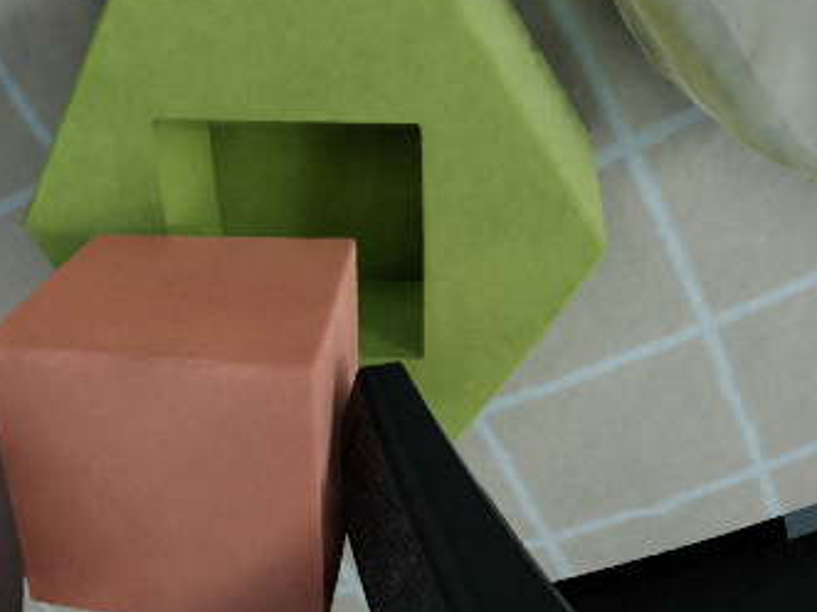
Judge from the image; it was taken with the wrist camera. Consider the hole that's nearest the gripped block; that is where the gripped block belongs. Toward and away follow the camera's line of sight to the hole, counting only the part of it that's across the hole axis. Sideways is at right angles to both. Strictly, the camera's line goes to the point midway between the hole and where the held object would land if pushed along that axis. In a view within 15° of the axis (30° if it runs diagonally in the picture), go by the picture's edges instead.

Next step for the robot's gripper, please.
Swing the gripped block's back end 10° away from the viewer, pivoting on its leading end. Shift the gripped block 0.6 mm to the right and 14.7 mm toward the viewer. Then push it straight in.
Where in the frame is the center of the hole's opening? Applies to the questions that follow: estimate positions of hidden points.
(291, 244)
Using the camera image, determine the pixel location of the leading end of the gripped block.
(230, 355)
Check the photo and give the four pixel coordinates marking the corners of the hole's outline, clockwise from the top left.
(151, 118), (421, 121), (424, 360), (183, 342)
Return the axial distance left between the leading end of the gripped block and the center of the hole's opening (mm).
8.9
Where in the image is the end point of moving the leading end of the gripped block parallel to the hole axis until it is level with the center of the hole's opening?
(249, 320)
